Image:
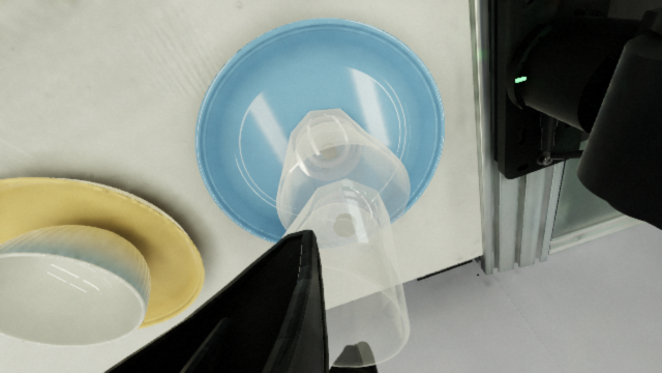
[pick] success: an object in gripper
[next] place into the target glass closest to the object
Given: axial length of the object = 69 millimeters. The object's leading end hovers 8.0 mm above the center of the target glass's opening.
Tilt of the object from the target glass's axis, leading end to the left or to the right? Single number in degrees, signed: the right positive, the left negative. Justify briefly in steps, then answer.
Leading end at (348, 212)
50 mm back along its center line: (332, 282)
If it were straight, that would be at (371, 286)
The difference has a component of 35.6 px to the left
At about 2.31 px/mm, that's 35.6 / 2.31 = 15.4 mm
Its tail end leans asin(15.4 / 50) = 18° that way, so its leading end points to the right
So: 18

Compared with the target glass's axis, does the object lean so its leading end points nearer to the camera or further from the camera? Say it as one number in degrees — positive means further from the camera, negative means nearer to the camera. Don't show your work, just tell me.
8

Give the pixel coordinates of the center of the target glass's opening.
(345, 203)

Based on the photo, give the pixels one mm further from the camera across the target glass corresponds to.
1.3

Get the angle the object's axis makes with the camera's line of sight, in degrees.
38°

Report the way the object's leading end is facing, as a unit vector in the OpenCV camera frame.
[0.19, -0.52, 0.84]

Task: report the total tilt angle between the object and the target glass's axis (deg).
20°
